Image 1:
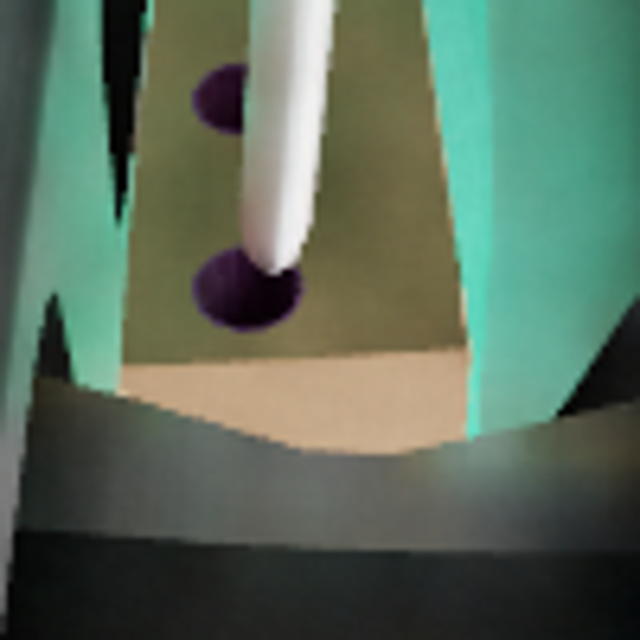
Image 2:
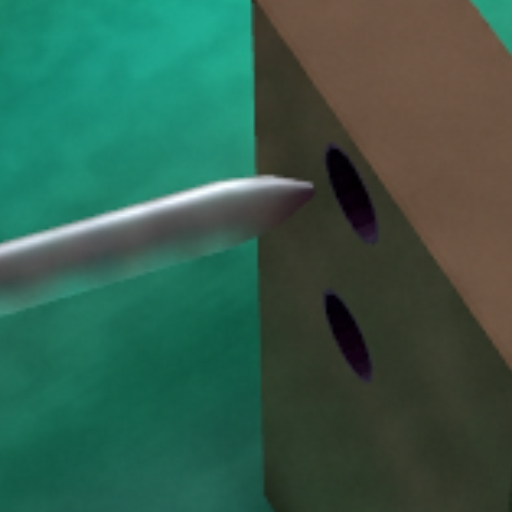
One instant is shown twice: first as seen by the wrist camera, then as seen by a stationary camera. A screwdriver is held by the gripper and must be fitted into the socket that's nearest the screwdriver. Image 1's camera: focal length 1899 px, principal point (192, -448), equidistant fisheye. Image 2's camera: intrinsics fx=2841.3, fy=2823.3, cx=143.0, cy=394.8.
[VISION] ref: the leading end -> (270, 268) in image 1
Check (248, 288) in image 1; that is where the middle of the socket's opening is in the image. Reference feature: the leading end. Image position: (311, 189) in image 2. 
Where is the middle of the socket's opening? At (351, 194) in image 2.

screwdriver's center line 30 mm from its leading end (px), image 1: (289, 56)
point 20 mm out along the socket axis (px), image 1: (237, 133)
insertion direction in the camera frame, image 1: [0.06, 0.86, 0.50]
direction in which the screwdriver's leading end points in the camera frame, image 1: [-0.01, 0.79, 0.61]
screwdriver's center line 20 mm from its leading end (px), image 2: (94, 251)
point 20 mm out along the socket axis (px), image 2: (141, 287)
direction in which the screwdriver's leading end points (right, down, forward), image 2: [0.92, -0.28, 0.27]
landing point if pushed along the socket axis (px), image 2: (339, 176)
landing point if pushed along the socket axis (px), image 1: (271, 287)

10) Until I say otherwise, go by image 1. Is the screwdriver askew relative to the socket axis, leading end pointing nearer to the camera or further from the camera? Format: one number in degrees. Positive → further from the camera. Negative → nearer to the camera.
7

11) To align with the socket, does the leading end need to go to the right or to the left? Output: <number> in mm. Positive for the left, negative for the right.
2.0

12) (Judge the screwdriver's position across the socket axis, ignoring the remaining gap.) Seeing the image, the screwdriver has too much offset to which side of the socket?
The right

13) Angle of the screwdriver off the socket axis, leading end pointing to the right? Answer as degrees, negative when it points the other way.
-4

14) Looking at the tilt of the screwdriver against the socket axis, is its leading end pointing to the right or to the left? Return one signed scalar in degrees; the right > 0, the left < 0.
-4
